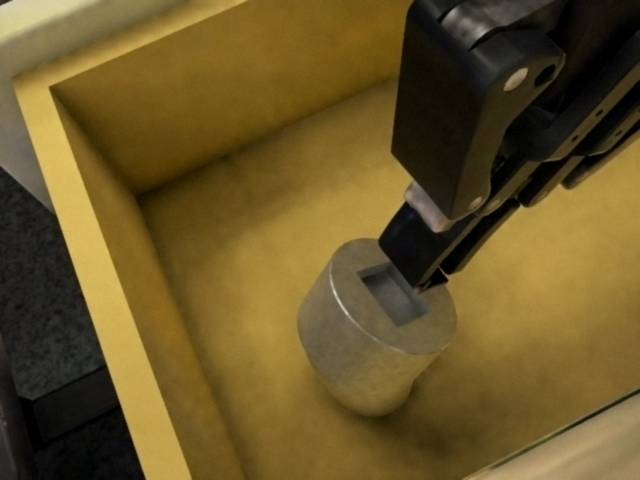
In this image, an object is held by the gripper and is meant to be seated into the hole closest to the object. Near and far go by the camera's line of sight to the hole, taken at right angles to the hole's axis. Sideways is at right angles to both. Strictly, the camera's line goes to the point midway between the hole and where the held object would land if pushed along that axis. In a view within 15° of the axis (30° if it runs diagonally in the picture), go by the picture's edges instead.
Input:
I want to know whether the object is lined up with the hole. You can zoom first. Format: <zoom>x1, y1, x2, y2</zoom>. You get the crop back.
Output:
<zoom>330, 200, 480, 350</zoom>
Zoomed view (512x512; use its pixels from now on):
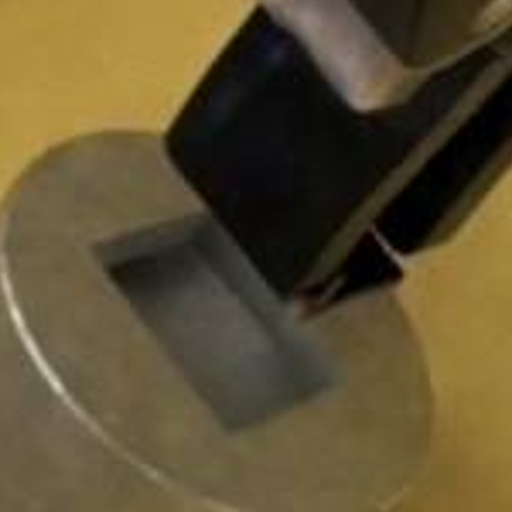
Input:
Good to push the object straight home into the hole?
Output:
Yes. It's lined up and straight, so slide it straight in.
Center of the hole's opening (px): (224, 313)
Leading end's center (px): (292, 231)
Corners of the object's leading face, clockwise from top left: (178, 174), (287, 144), (403, 288), (296, 326)
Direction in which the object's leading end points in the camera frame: [-0.39, 0.66, 0.64]
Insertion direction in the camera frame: [-0.41, 0.65, 0.64]
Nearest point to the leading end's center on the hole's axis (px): (289, 233)
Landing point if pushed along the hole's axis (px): (227, 310)
